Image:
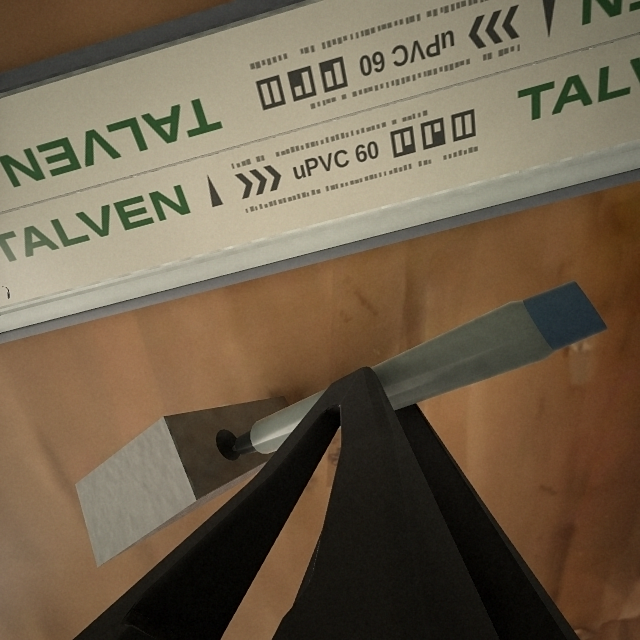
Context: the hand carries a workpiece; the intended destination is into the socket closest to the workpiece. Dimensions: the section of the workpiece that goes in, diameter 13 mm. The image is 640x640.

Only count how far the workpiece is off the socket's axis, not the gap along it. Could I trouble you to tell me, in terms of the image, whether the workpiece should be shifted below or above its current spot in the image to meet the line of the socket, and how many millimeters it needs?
Above, 3 mm
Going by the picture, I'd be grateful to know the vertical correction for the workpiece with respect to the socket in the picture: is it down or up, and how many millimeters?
Up, 3 mm
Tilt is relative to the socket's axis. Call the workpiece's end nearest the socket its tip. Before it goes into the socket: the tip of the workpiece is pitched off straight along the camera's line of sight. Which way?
Away from the lens
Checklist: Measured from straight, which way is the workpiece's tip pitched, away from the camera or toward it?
The tip is pitched 24.0° away from the camera.
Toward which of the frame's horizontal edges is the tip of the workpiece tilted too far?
Toward the top edge
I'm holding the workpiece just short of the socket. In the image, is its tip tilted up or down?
Up
